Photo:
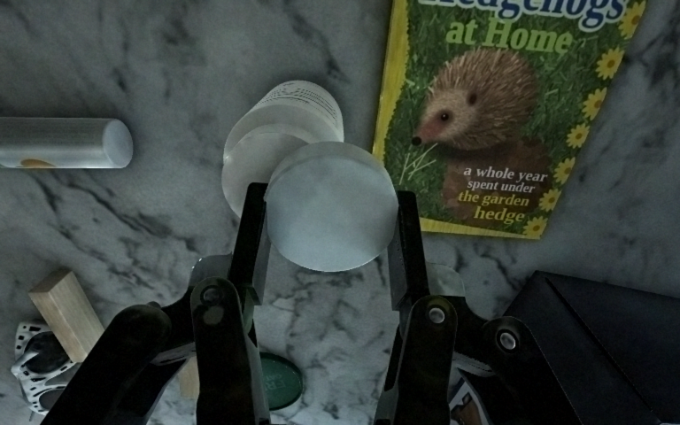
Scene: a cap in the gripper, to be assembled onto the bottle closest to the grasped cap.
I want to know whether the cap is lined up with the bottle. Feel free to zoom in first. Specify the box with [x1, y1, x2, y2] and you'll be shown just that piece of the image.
[140, 0, 540, 400]
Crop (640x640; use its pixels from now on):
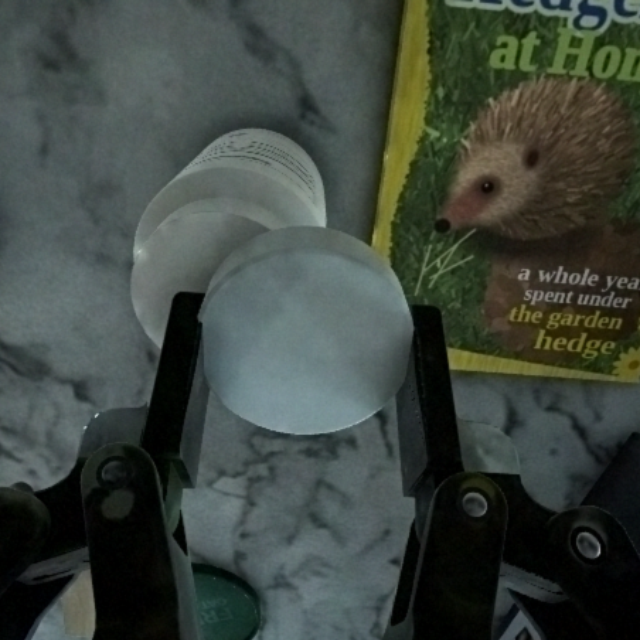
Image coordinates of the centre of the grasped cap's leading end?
[305, 322]
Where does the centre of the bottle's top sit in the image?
[220, 299]
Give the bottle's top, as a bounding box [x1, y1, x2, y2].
[129, 211, 309, 374]
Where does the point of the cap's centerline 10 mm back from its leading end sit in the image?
[305, 345]
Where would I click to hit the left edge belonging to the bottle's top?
[129, 282]
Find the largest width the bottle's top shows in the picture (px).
181 px
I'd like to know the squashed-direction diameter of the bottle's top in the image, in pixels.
157 px
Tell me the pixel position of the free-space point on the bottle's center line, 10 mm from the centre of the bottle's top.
[213, 319]
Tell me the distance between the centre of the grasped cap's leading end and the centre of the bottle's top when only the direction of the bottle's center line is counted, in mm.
1.4 mm
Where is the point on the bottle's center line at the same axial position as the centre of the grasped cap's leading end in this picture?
[219, 302]
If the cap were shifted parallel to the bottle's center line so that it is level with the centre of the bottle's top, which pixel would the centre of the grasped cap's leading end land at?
[305, 319]
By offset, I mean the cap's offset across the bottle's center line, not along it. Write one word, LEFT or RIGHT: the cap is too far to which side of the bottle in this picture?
RIGHT
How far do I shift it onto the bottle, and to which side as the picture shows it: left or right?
20.2 mm to the left
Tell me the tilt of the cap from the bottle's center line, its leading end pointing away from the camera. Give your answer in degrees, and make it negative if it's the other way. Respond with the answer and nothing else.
-3
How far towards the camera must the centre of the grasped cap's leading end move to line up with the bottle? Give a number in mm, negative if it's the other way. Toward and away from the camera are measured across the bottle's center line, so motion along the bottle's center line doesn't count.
1.0
